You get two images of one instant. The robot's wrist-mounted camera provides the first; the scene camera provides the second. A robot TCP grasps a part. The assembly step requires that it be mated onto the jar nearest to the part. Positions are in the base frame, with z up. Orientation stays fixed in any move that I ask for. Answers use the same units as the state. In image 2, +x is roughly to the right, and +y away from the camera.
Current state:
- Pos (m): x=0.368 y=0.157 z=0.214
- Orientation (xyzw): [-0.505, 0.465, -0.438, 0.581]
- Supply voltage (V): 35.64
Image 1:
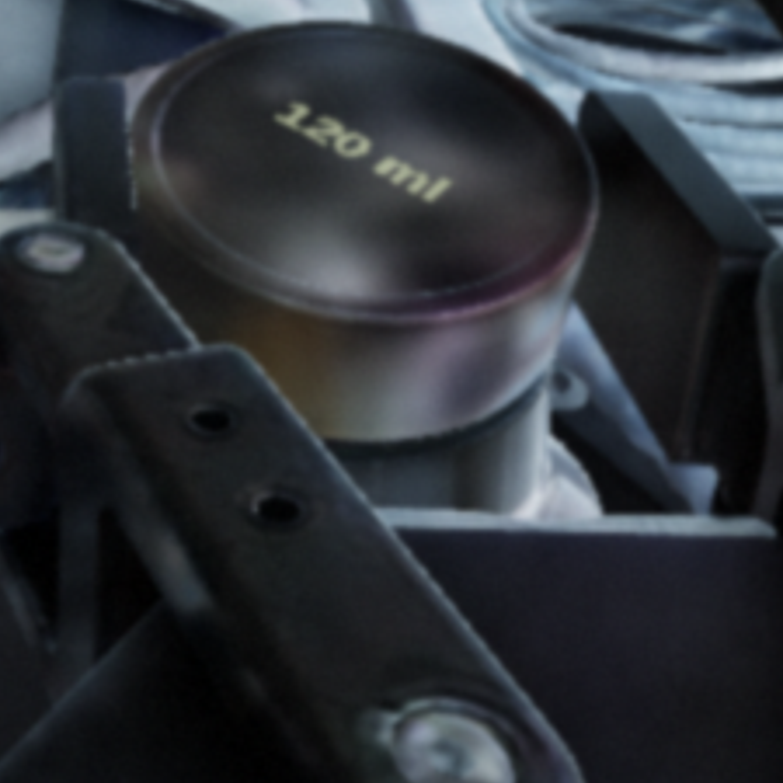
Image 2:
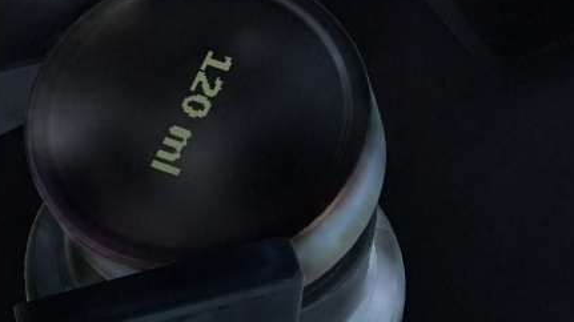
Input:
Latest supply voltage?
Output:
35.64 V
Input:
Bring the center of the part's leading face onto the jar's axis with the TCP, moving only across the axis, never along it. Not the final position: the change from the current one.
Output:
x=0.001 y=0.000 z=0.000
